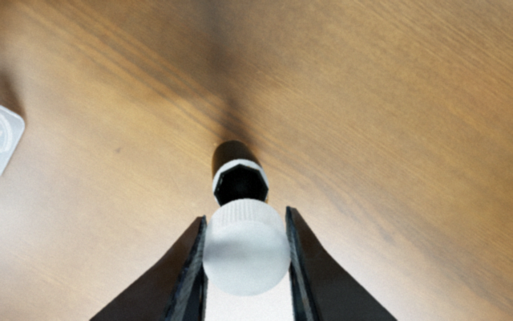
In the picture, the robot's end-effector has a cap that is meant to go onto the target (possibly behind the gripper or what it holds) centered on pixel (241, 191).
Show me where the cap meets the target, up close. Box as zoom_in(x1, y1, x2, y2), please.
zoom_in(130, 131, 320, 321)
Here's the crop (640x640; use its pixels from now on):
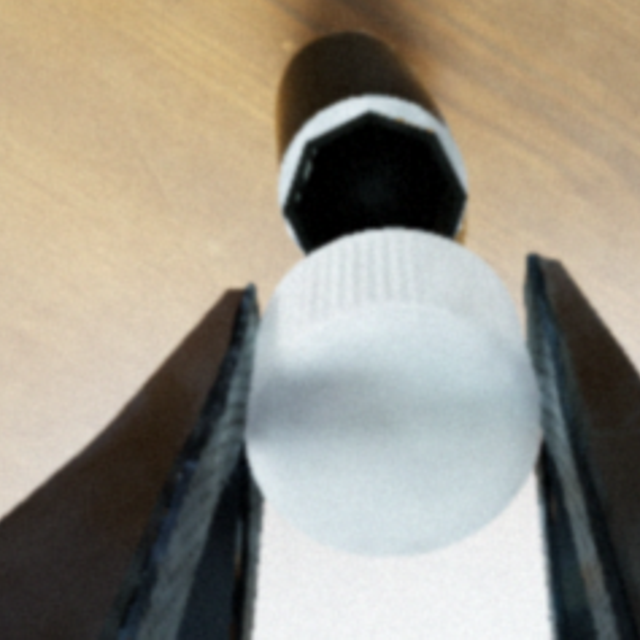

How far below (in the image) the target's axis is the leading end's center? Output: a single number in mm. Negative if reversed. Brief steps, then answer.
Leading end at [390, 349], target at [376, 203]
Gap along the axis ≈ 18.1 mm
Pushed straight on, it lands at [385, 308]
Its miss has a component of 105.4 px toward the bottom of the picture
Scale that way ≈ 7.29 px/mm
Offset = 105.4 / 7.29 = 14.5 mm
So: 14.5

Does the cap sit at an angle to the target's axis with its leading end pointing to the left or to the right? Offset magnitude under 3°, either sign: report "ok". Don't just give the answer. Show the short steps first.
Leading end at [390, 349]
10 mm back along its center line: [394, 401]
If it were straight, that would be at [393, 378]
The difference has a component of 0.6 px to the right
At about 9.55 px/mm, that's 0.6 / 9.55 = 0.1 mm
Its rear end leans asin(0.1 / 10) = 1° that way, so its leading end points to the left
So: ok

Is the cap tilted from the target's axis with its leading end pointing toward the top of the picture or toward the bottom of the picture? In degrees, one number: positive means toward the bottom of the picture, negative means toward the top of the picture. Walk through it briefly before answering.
Leading end at [390, 349]
10 mm back along its center line: [394, 401]
If it were straight, that would be at [393, 378]
The difference has a component of 23.7 px toward the bottom of the picture
At about 9.48 px/mm, that's 23.7 / 9.48 = 2.5 mm
Its rear end leans asin(2.5 / 10) = 14° that way, so its leading end points toward the top of the picture
So: -14
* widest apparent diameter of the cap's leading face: 264 px
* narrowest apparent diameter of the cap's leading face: 231 px
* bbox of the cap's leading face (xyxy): [257, 228, 519, 461]
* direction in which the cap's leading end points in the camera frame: [-0.08, -0.27, 0.96]
